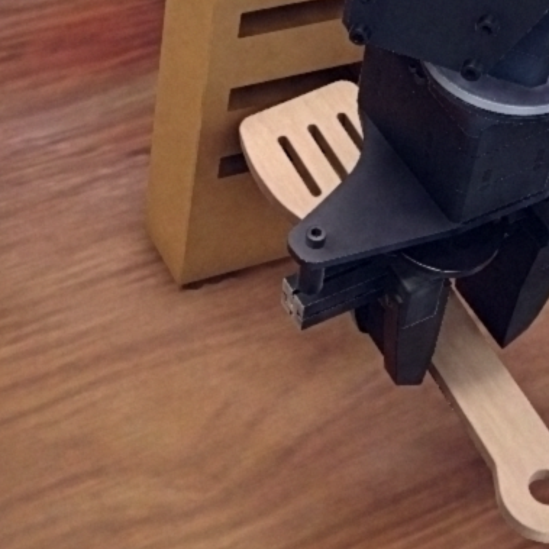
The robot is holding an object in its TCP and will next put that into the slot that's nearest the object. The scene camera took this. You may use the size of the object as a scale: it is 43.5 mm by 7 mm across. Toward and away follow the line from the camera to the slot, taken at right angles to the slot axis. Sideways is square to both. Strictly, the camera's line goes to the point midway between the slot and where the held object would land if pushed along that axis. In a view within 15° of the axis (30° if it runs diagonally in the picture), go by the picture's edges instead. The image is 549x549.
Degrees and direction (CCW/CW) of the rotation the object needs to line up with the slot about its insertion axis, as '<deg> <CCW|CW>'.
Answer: 13 CW
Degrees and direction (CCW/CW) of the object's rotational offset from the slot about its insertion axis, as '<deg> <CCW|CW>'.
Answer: 13 CCW
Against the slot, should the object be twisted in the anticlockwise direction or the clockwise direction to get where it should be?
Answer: clockwise
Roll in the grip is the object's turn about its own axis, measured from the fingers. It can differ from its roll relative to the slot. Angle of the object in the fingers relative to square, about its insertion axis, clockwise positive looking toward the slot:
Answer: -7°
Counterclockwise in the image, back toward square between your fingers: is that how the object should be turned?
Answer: No
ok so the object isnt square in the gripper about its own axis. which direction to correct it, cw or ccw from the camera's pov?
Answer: cw
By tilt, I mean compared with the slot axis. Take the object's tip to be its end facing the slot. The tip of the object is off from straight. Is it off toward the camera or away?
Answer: toward
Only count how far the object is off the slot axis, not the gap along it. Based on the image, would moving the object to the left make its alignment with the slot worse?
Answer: Yes
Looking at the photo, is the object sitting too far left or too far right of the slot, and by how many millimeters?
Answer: Too far left, 4.6 mm
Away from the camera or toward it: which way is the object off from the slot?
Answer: away
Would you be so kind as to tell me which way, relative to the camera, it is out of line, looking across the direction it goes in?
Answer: Away from the camera
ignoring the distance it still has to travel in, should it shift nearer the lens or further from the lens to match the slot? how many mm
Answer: nearer the lens, 4.7 mm
